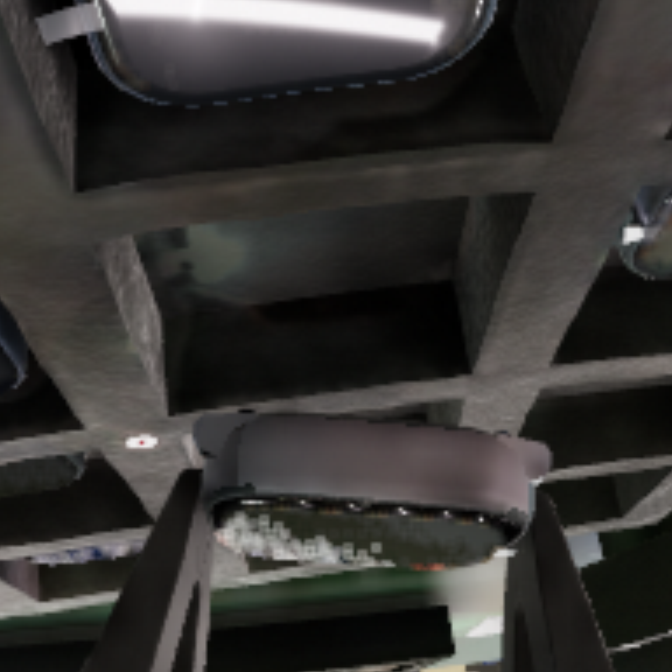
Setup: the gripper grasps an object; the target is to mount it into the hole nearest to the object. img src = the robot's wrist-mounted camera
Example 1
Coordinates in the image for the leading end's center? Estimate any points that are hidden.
[366, 447]

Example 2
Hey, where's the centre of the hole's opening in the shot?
[317, 318]

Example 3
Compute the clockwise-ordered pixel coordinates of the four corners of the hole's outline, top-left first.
[88, 239], [536, 189], [472, 376], [165, 416]

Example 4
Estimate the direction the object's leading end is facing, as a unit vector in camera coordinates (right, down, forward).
[0.04, -0.96, 0.27]

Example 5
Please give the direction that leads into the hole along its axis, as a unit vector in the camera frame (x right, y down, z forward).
[-0.16, -0.95, 0.27]

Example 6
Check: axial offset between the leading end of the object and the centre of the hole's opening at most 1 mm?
no

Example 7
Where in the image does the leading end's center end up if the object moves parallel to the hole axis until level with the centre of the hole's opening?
[345, 314]

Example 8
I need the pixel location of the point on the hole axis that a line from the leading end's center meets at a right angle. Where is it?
[337, 452]

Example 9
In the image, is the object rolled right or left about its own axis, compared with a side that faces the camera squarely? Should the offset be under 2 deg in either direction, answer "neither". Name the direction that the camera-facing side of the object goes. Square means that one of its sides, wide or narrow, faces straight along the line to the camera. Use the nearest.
right

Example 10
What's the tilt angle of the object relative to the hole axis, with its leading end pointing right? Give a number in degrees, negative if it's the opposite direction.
12

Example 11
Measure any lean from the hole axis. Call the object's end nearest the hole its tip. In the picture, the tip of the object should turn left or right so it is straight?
left
